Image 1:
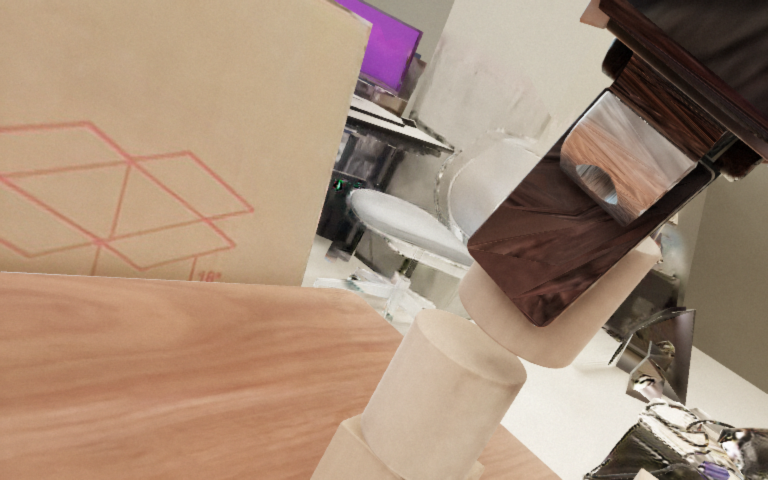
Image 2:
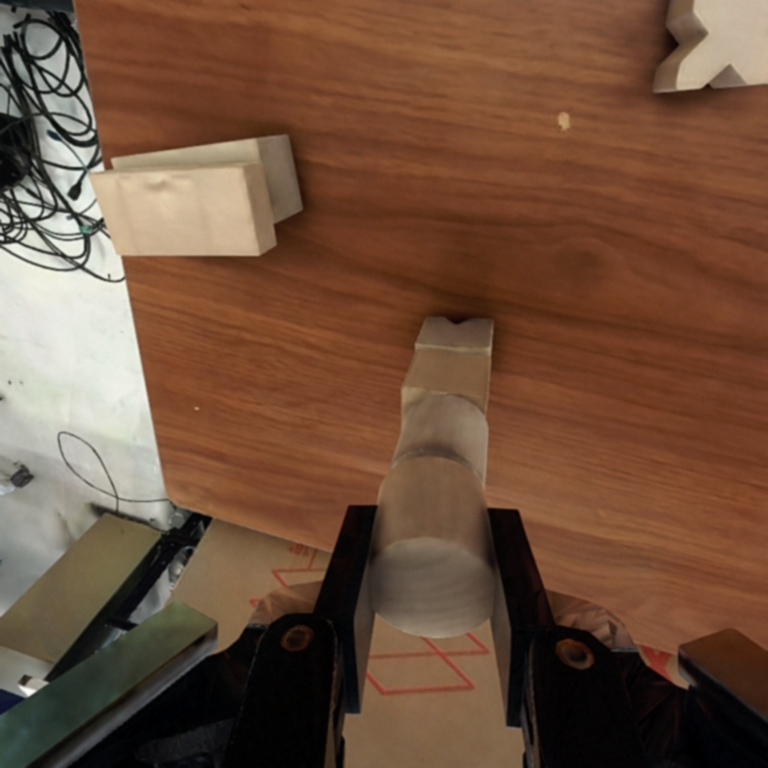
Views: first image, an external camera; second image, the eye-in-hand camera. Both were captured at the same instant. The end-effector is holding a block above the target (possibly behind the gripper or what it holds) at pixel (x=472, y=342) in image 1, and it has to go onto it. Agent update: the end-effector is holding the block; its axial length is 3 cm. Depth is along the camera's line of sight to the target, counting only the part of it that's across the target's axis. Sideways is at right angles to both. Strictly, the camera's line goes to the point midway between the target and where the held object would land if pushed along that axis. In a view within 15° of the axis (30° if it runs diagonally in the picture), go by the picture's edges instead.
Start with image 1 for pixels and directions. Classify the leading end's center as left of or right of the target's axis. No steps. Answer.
right
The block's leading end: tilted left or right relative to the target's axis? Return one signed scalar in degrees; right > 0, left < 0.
-5
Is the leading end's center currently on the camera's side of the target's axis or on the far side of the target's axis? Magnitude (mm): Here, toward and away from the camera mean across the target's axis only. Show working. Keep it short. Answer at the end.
Image 1: leading end at [514, 320], target at [472, 342]
Image 2: leading end at [431, 500], target at [434, 489]
Let g be the gap along the axis, d the offset away from image 1's camera, and s the offset to the right in image 1
s ≈ 5.4 mm
In image 1 it looks 8.9 mm out along the axis: 0.95 g + 0.32 d - 0.01 s = 8.9
In image 2 it looks -0.1 mm across the axis (right is positive): -0.94 d - 0.34 s = -0.1
Solving: g = 10.0 mm, d = -1.8 mm
=> camera's side, 1.8 mm
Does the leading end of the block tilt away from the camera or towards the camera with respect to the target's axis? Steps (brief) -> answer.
If it were straight, the block would be seen about 75° from end-on
It's seen about 66° from end-on
Its tail end leans 75 - 66 = 9° towards the camera, so its leading end points away from the camera
=> away
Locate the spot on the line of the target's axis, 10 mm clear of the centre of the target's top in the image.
[494, 306]
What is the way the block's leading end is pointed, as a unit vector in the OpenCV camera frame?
[-0.46, 0.79, 0.41]
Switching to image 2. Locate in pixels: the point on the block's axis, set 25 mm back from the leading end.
[431, 574]
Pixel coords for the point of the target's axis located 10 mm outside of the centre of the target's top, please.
[429, 514]
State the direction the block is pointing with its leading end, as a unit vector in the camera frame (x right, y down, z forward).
[0.10, -0.41, 0.91]
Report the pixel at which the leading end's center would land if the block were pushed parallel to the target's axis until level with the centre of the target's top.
[436, 475]
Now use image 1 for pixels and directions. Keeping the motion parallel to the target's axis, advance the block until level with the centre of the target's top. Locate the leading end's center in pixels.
[491, 358]
